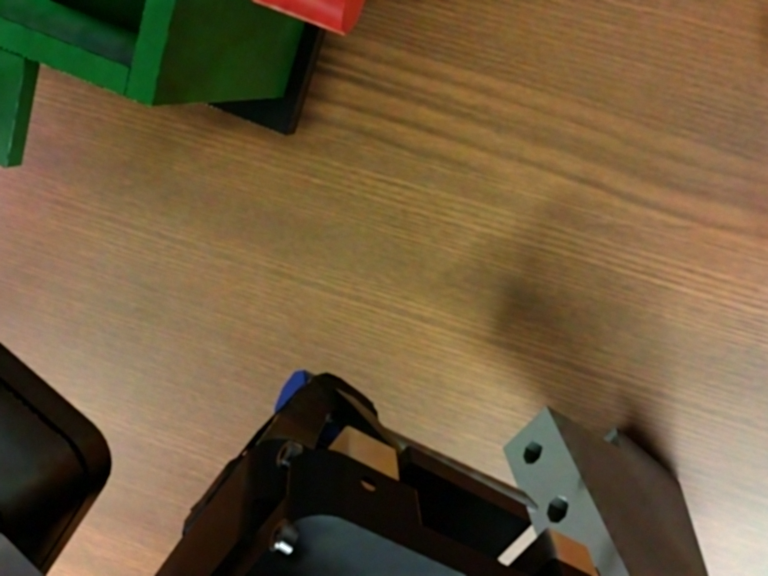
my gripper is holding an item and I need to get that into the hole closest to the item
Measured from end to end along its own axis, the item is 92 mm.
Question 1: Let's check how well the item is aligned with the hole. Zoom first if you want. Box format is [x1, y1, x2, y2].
[480, 466, 590, 576]
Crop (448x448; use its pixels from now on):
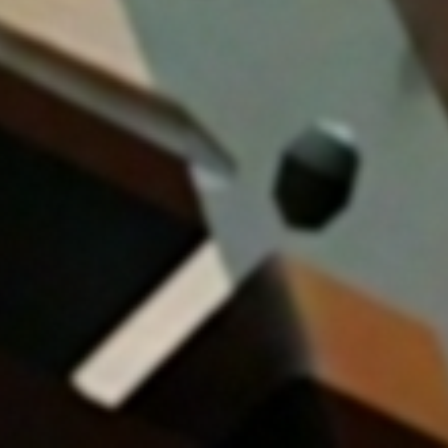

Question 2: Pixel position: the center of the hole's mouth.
x=315, y=177

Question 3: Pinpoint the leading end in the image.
x=228, y=174

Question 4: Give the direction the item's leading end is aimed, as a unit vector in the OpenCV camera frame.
[0.81, 0.44, 0.38]

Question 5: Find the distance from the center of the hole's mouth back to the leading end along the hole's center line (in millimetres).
12.3 mm

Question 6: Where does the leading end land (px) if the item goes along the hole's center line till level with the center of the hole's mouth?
x=334, y=228

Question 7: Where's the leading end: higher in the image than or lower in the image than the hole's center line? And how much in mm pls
Lower, 2.9 mm

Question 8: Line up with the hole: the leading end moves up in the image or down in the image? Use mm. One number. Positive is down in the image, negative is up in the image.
-2.9

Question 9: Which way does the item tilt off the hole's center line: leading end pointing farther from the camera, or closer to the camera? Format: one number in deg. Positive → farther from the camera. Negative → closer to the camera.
-3

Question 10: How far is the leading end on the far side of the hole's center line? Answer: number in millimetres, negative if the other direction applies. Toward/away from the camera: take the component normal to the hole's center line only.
-4.3

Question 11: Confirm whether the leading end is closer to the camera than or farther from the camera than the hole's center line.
Closer

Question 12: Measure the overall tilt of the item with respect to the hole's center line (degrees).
3°

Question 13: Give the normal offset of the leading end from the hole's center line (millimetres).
5.1 mm
